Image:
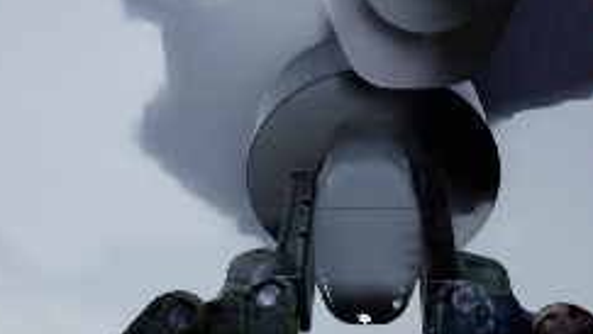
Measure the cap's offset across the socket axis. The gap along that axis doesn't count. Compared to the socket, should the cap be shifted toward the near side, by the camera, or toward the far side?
Toward the near side, 3.7 mm.
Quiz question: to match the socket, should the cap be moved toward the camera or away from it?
Toward it
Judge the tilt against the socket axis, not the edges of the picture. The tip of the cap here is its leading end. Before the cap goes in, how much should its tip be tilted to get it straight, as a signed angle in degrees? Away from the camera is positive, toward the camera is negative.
-16.6°
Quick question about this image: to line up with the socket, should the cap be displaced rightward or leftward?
It should be displaced rightward.
